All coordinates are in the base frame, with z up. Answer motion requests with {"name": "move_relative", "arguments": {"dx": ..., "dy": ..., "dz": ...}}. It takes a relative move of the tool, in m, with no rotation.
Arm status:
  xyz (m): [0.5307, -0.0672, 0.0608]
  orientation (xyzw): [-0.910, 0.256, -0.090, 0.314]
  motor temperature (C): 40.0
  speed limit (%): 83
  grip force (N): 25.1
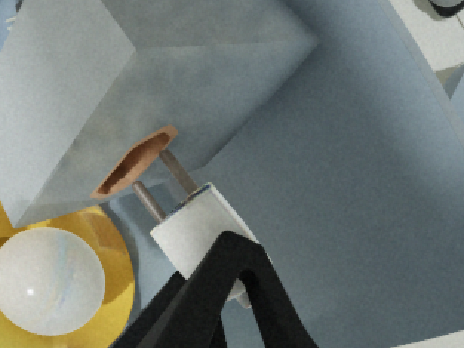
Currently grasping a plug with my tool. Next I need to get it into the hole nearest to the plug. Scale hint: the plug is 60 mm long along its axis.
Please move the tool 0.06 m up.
{"name": "move_relative", "arguments": {"dx": 0.0000, "dy": 0.0000, "dz": 0.0600}}
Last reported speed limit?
83%
